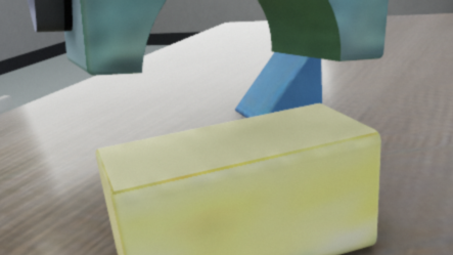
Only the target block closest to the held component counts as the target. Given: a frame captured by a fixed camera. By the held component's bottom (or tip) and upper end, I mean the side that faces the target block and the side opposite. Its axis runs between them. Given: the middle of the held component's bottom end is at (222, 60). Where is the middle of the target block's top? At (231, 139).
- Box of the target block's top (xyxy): [90, 100, 385, 192]
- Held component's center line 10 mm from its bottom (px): (222, 9)
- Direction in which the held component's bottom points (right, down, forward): [0.02, 0.93, 0.37]
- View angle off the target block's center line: 70.9°
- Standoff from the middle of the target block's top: 18 mm
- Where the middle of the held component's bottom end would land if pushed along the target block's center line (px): (230, 139)
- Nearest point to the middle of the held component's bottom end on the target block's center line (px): (224, 60)

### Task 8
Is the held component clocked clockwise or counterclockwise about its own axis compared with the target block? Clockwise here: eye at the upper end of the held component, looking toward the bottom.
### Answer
Counterclockwise

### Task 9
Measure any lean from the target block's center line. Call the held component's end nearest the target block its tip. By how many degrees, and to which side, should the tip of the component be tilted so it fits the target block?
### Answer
5.0° to the right

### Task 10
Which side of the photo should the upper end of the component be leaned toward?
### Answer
The left.

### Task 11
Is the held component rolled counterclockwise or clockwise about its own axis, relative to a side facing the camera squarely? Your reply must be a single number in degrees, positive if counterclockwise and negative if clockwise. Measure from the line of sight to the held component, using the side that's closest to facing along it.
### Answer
22.4

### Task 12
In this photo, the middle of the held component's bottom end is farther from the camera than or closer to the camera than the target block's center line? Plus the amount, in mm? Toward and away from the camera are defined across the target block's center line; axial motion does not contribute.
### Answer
0 mm

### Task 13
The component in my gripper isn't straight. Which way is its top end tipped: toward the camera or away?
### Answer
Away from the camera.

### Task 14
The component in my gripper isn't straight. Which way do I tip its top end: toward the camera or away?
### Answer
Toward the camera.
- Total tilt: 7.8°
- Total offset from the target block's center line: 0 mm
